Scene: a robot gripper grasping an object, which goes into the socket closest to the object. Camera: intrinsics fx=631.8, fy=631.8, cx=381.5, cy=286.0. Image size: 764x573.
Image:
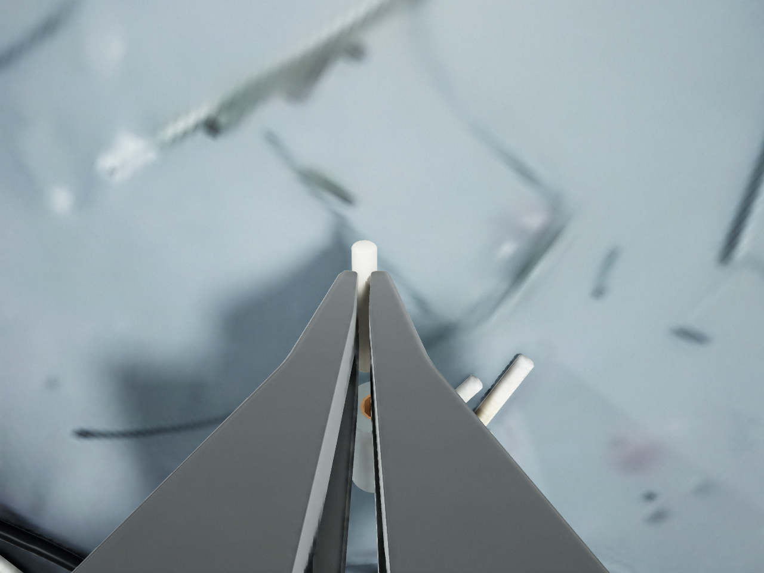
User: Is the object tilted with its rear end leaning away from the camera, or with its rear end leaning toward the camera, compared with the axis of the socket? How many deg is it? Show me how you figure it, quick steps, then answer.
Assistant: Leading end at x=366, y=366
20 mm back along its center line: x=364, y=283
If it were straight, that would be at x=365, y=308
The difference has a component of 29.5 px away from the camera
At about 4.4 px/mm, that's 29.5 / 4.4 = 6.7 mm
Its rear end leans asin(6.7 / 20) = 20° that way, so its leading end points toward the camera
So: away, 20°
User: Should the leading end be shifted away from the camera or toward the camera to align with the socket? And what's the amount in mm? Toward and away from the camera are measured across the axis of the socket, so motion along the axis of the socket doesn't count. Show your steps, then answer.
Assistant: Leading end at x=366, y=366, socket at x=375, y=406
Gap along the axis ≈ 22.7 mm
Pushed straight in, it lands at x=366, y=417
Its miss has a component of 10.8 px toward the camera
Scale that way ≈ 3.92 px/mm
Offset = 10.8 / 3.92 = 2.8 mm
So: away, 2.8 mm
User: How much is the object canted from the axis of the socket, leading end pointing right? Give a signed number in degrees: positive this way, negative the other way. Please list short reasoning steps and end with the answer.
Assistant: Leading end at x=366, y=366
20 mm back along its center line: x=364, y=283
If it were straight, that would be at x=365, y=308
The difference has a component of 1.2 px left
At about 5.51 px/mm, that's 1.2 / 5.51 = 0.2 mm
Its rear end leans asin(0.2 / 20) = 1° that way, so its leading end points right
So: 1
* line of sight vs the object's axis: 50°
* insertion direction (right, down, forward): [-0.02, 0.61, 0.79]
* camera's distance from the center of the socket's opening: 15.0 cm
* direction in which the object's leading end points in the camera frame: [0.00, 0.84, 0.54]
